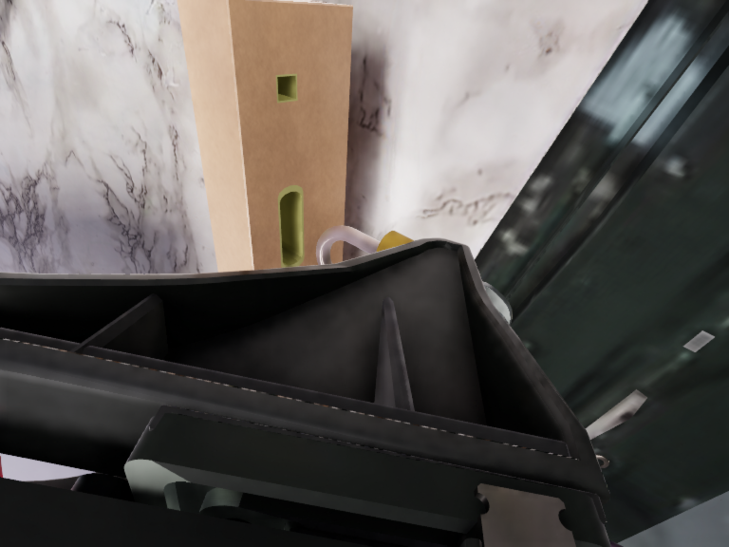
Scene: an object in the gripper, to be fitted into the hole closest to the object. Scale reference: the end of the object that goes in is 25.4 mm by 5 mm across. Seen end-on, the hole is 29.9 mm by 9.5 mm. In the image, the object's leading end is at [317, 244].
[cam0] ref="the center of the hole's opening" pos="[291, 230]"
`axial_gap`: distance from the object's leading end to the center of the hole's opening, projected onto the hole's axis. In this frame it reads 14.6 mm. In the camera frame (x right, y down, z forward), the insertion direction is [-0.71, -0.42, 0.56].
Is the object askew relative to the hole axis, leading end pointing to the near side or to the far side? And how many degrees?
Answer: near side, 15°
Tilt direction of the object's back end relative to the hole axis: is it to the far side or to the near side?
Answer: far side
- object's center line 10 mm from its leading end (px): [340, 257]
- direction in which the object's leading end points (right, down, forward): [-0.82, -0.46, 0.33]
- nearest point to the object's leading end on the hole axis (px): [317, 245]
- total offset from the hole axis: 0 mm
